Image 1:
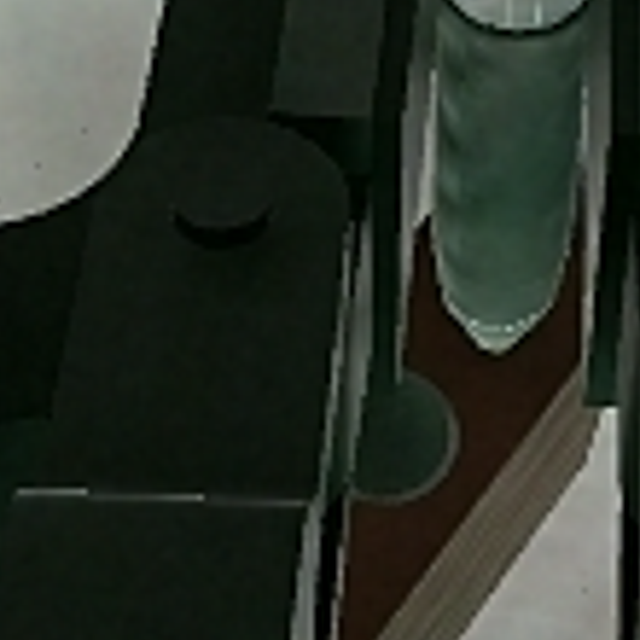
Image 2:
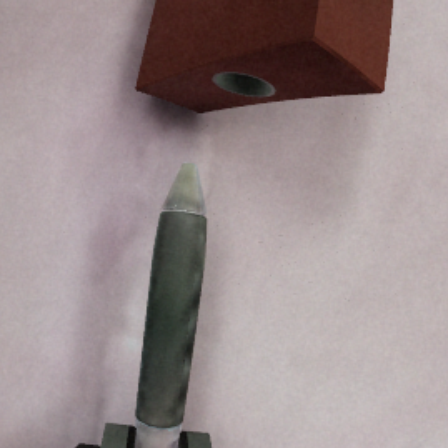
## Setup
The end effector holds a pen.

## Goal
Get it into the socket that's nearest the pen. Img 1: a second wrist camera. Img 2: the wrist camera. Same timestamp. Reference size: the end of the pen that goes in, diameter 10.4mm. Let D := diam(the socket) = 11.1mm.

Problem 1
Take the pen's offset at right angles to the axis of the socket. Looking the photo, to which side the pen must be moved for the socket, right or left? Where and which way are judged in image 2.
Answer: Right

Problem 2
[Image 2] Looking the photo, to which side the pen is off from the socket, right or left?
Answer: Left

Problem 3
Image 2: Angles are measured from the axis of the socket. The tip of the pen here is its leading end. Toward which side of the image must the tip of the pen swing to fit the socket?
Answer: Right

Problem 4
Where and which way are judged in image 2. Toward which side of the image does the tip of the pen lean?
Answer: Left

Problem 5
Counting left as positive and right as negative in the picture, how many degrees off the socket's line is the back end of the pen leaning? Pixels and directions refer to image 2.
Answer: -5°
